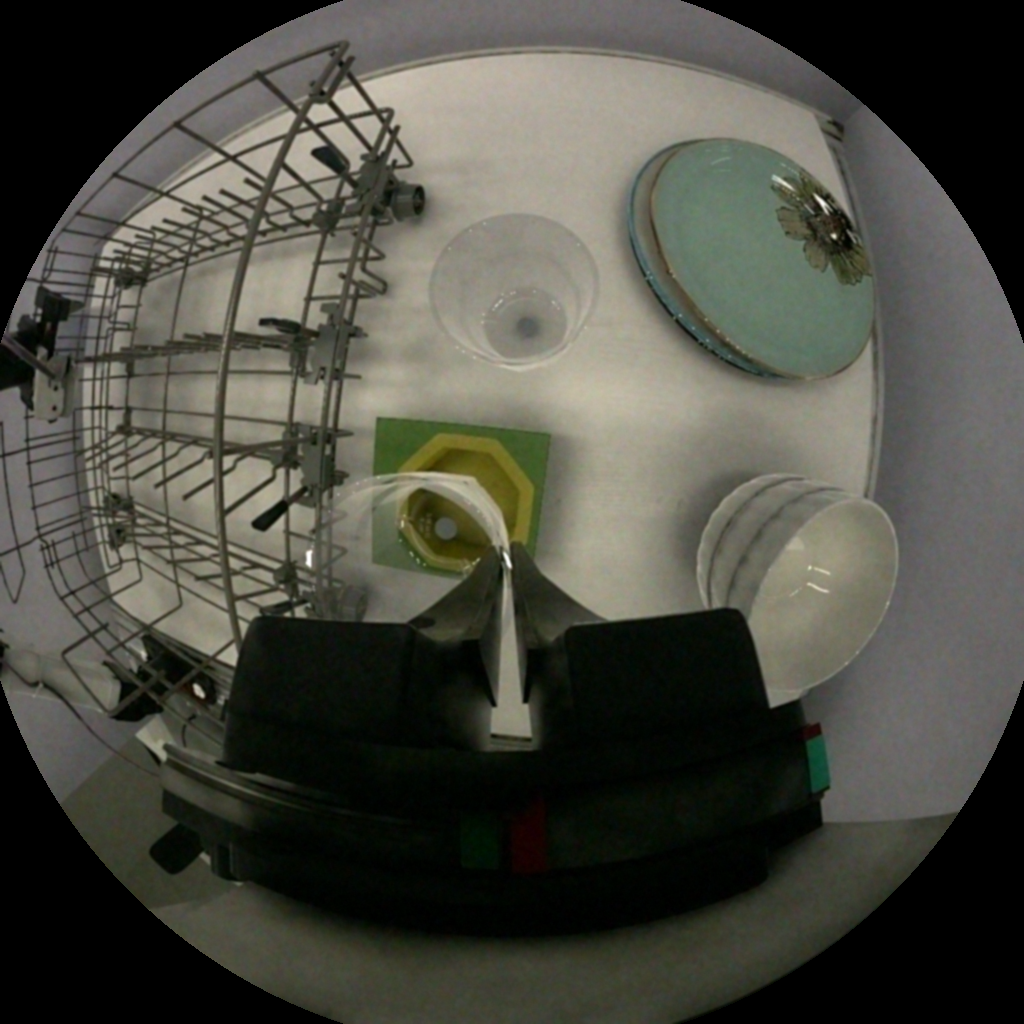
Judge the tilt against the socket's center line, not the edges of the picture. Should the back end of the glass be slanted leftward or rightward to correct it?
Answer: It should be slanted leftward.
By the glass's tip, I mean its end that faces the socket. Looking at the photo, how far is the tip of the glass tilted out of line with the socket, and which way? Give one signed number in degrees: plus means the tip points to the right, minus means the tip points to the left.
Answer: -5°
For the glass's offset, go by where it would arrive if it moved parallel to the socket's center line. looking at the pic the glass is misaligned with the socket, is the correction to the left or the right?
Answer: to the right
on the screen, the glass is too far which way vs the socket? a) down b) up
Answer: a
